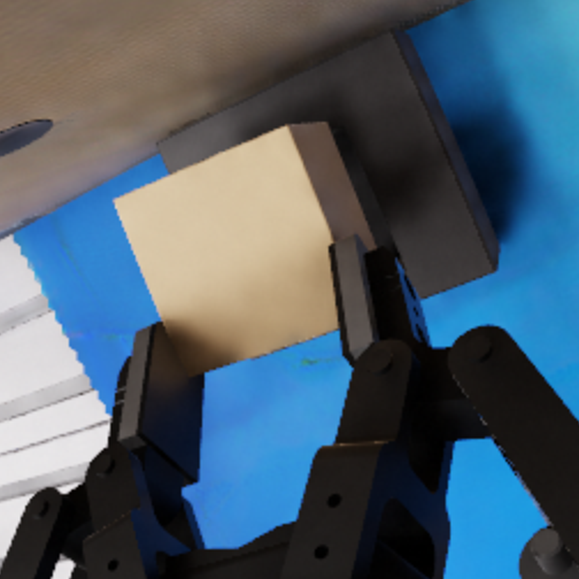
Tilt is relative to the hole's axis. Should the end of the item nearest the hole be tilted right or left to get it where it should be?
right
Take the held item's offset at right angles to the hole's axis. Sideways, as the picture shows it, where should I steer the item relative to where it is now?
Further right
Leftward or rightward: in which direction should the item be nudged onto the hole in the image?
Rightward
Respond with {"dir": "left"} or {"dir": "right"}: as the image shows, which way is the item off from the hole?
{"dir": "left"}
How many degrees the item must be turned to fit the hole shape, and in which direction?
2° counterclockwise
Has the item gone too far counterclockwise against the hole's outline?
No
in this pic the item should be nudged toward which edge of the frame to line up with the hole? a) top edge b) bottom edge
b
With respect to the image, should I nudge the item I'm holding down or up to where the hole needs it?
down
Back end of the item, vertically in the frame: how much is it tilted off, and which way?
2°, up
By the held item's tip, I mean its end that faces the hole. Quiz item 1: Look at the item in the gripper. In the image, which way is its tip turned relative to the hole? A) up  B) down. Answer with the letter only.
B
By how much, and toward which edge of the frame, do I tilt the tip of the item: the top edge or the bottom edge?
2° toward the top edge
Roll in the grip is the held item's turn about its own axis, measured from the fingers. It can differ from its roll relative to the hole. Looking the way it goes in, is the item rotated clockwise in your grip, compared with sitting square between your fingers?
Yes
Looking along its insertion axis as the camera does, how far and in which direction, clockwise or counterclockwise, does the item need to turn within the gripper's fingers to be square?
It needs to turn 4° counterclockwise in the fingers.
